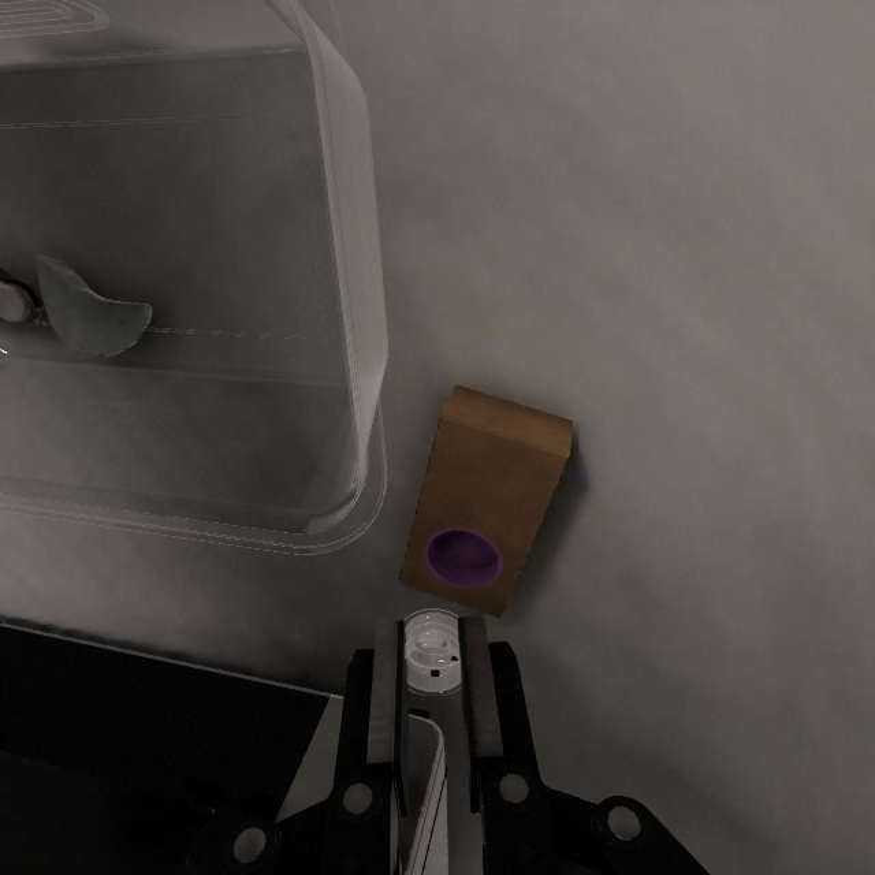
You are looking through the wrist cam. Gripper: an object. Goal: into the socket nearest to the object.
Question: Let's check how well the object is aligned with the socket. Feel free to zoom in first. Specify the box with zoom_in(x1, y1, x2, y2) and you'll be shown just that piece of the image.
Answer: zoom_in(330, 490, 540, 700)
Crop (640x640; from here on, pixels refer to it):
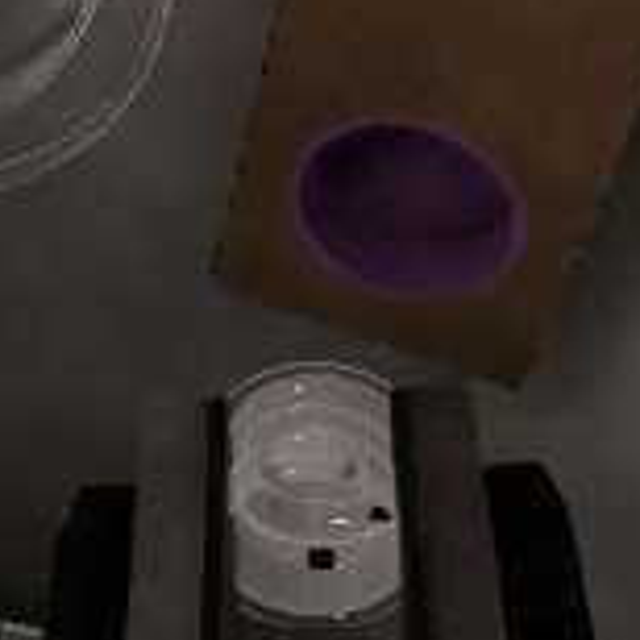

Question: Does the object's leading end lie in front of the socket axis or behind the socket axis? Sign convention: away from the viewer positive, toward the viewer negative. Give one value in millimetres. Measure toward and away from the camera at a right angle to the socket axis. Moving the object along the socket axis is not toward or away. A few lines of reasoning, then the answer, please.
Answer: Leading end at [320, 439], socket at [405, 212]
Gap along the axis ≈ 25.9 mm
Pushed straight in, it lands at [384, 233]
Its miss has a component of 26.5 px away from the viewer
Scale that way ≈ 7.51 px/mm
Offset = 26.5 / 7.51 = 3.5 mm
=> 3.5

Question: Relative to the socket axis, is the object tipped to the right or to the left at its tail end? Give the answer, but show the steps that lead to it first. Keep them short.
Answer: Leading end at [320, 439]
10 mm back along its center line: [313, 533]
If it were straight, that would be at [290, 536]
The difference has a component of 21.6 px to the right
At about 12.45 px/mm, that's 21.6 / 12.45 = 1.7 mm
Its tail end leans asin(1.7 / 10) = 10° that way, so its leading end points to the left
=> Right

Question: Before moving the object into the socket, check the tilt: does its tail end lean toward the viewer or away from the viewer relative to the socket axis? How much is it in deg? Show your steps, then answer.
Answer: If it were straight, the object would be seen about 51° from end-on
It's seen about 46° from end-on
Its tail end leans 51 - 46 = 5° toward the viewer, so its leading end points away from the viewer
=> Toward, 5°
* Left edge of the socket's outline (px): [300, 178]
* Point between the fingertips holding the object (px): [315, 471]
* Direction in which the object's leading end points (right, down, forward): [0.05, -0.46, 0.89]
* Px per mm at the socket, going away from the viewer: 7.6
